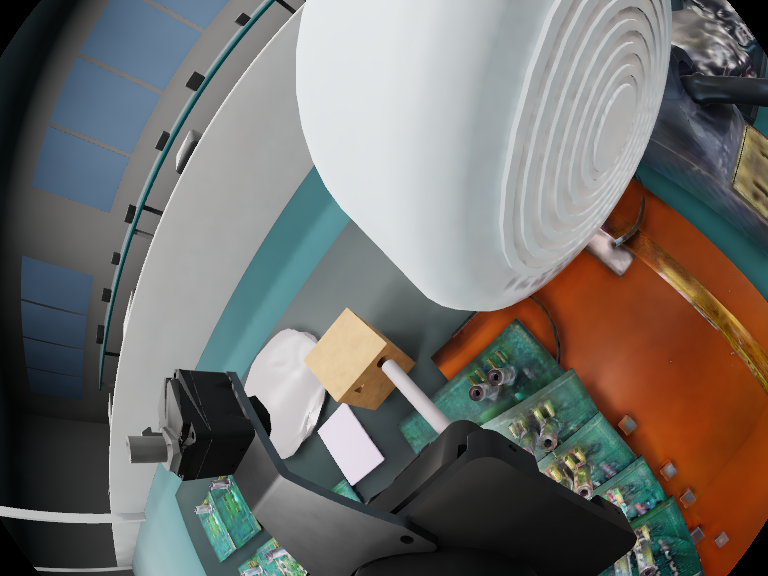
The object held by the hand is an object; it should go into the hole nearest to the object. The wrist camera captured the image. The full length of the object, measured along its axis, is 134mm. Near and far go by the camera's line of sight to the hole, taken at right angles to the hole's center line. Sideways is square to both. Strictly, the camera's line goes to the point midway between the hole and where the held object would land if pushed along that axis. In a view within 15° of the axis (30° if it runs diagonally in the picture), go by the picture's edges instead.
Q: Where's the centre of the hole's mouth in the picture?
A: [383, 361]
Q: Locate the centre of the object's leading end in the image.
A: [387, 364]
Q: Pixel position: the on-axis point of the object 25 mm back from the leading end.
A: [410, 390]
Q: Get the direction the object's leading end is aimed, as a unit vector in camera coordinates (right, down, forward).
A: [-0.56, -0.51, 0.64]
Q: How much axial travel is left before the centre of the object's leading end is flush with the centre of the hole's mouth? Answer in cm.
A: 0.83 cm
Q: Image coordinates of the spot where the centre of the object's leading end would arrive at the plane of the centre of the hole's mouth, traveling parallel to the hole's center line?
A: [379, 357]
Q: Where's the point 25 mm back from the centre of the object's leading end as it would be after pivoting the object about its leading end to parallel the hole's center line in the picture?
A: [413, 388]
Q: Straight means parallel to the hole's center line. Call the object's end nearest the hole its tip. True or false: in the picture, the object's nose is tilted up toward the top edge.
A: True
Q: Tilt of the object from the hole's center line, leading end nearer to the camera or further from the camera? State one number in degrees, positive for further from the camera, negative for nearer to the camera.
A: 2.3
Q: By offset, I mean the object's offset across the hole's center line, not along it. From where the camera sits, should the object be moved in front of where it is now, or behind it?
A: behind
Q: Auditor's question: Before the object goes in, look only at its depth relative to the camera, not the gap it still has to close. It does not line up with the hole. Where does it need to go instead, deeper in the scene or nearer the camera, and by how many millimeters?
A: Deeper in the scene, 8.3 mm
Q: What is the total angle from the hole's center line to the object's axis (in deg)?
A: 5.6
